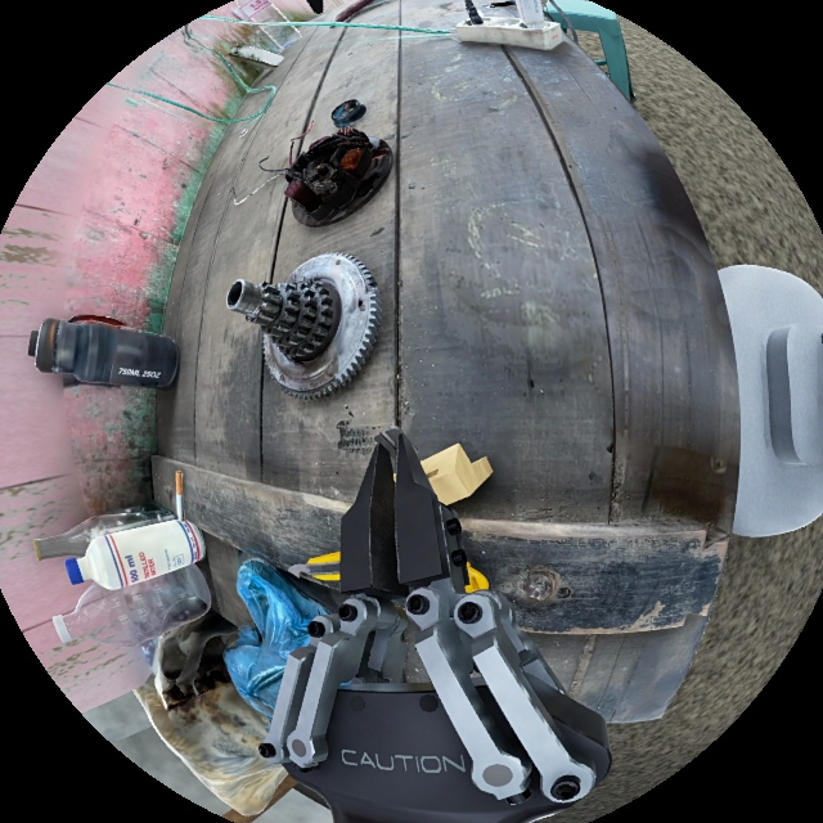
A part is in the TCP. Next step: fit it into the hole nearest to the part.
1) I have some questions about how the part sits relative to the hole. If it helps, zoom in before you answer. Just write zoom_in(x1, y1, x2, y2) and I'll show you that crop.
zoom_in(330, 410, 460, 540)
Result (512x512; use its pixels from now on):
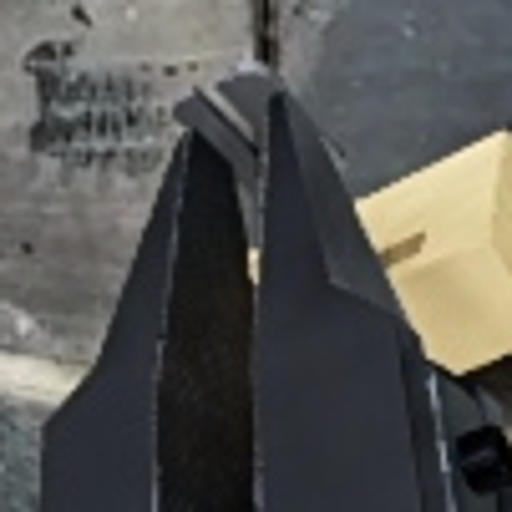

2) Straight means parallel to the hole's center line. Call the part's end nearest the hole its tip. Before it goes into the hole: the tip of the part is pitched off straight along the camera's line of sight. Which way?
Away from the lens

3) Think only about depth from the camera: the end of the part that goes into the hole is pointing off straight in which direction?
Away from the camera

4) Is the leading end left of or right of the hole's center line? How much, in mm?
0.2 mm left

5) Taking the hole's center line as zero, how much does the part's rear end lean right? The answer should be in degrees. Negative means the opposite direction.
-8

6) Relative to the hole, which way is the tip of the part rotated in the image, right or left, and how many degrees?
Right, 8 degrees

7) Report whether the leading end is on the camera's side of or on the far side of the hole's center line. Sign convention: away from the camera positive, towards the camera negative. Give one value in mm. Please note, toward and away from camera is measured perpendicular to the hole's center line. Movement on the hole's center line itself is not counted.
0.4
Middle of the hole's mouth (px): x=365, y=267
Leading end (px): x=308, y=185
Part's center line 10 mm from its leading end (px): x=258, y=133
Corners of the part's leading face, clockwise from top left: x=266, y=197, x=351, y=161, x=352, y=172, x=266, y=208
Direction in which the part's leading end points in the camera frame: [0.51, 0.62, 0.59]
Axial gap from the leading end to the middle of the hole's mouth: 11.3 mm
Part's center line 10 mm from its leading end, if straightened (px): x=258, y=109
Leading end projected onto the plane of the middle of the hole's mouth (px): x=363, y=266
